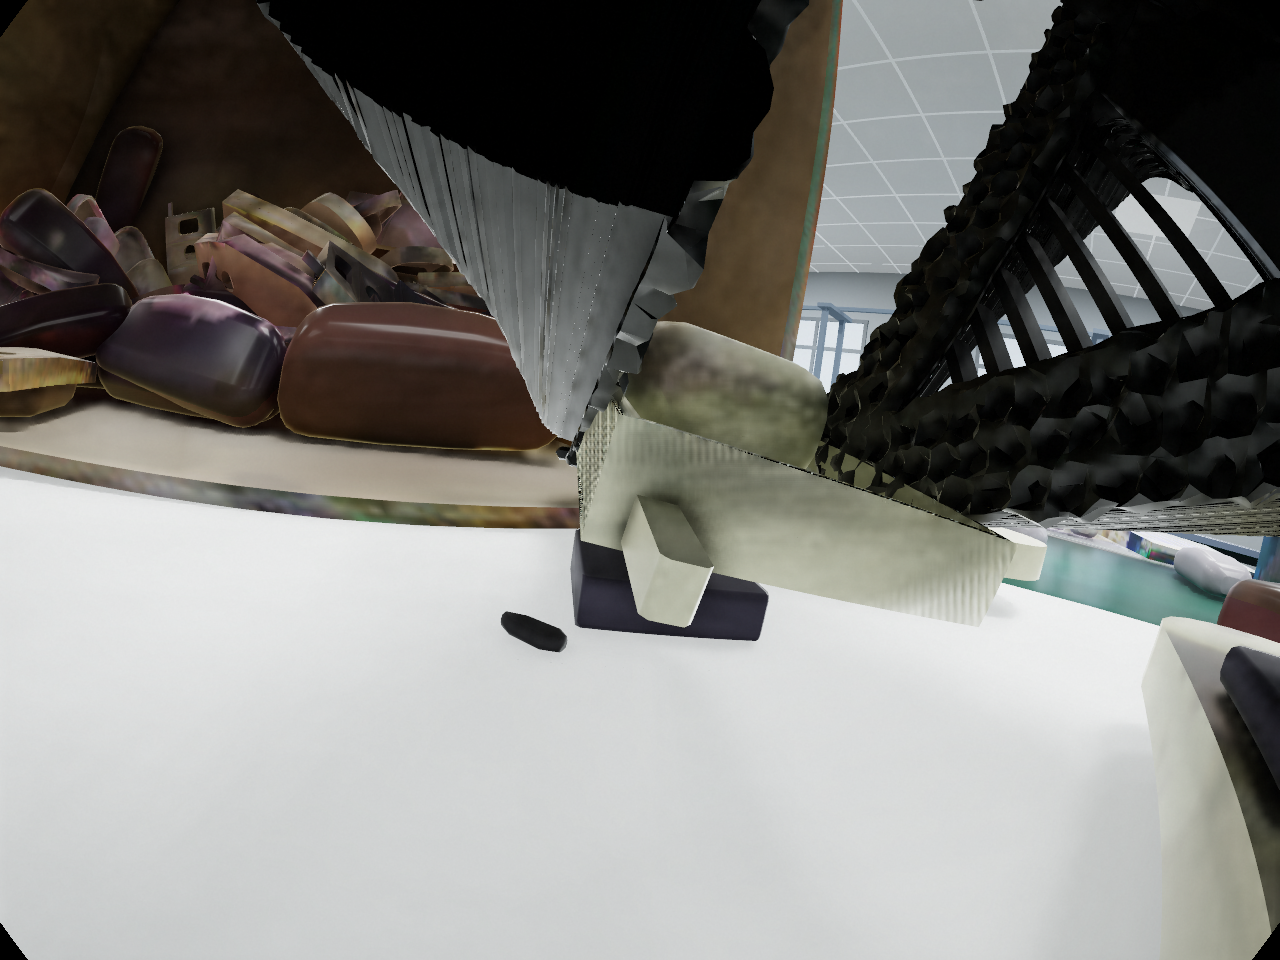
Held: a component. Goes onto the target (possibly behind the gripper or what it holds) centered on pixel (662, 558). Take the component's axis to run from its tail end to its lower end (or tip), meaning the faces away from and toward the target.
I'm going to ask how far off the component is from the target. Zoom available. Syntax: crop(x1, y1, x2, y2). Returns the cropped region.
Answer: crop(360, 230, 1090, 960)
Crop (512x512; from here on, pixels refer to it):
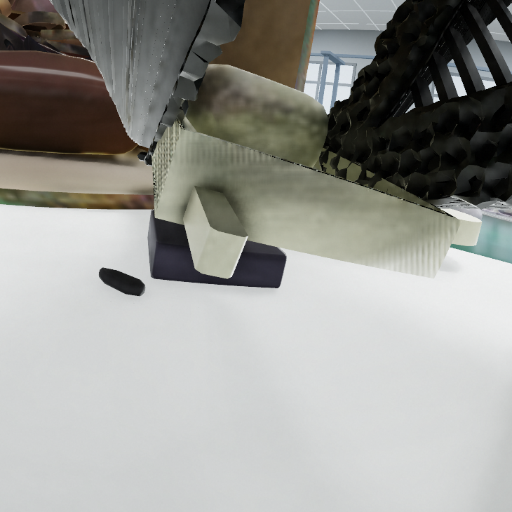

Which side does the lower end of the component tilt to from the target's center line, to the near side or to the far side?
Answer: far side

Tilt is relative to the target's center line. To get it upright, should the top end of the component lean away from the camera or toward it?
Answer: away

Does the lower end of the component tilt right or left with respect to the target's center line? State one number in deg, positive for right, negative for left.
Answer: -9.3

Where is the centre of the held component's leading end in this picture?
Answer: (228,151)

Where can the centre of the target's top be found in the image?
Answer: (211,230)

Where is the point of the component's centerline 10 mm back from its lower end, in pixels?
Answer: (244,105)

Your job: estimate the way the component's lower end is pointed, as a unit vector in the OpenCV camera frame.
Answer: [-0.31, 0.92, 0.23]

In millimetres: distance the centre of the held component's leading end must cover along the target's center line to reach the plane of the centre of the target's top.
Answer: 17 mm

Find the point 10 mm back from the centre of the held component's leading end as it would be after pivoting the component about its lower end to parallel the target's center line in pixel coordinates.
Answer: (236,103)

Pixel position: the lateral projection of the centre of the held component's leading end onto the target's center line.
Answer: (225,151)

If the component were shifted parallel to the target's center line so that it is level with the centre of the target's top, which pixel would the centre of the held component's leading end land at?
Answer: (215,230)
